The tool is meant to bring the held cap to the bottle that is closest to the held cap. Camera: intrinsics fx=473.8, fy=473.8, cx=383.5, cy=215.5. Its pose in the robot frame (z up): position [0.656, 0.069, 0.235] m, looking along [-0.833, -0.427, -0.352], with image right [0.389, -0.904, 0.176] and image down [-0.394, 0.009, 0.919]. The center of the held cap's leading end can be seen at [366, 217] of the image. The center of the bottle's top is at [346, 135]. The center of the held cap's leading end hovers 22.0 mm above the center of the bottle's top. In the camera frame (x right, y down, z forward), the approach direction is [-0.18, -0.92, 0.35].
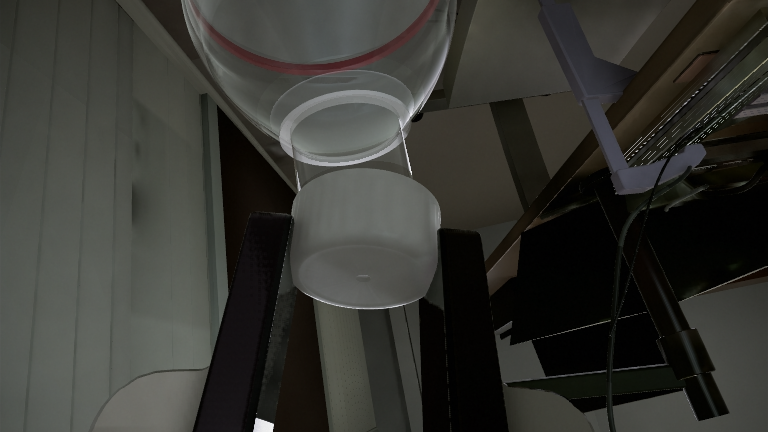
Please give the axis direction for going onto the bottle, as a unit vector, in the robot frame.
[0.00, 0.00, -1.00]
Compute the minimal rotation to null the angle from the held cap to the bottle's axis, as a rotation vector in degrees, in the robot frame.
[16, -9, 0]
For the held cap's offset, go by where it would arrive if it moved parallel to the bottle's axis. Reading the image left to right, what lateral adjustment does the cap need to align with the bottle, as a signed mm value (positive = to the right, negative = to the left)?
-1 mm
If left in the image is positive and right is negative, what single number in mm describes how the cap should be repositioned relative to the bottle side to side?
+1 mm
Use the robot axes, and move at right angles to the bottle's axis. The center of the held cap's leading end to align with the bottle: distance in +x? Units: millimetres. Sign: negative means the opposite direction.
-7
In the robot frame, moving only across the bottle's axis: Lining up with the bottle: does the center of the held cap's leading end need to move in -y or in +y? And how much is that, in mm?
-y, 2 mm
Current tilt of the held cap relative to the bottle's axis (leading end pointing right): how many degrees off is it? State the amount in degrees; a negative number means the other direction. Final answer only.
+10.7
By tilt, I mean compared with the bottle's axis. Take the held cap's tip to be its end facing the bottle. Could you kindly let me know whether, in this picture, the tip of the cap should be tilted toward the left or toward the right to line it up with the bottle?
The tip should be tilted toward the left.
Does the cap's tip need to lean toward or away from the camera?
It needs to lean toward the camera.
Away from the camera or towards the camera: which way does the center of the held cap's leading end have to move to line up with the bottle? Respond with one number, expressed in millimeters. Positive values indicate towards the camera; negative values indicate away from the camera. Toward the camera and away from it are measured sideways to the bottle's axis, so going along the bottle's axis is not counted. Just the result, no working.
-7
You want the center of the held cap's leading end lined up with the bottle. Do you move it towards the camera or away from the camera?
away
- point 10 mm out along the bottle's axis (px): [354, 177]
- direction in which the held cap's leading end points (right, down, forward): [0.02, -0.81, 0.58]
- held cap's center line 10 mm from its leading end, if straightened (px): [375, 268]
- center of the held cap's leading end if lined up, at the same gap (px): [363, 230]
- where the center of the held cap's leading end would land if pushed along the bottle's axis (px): [348, 117]
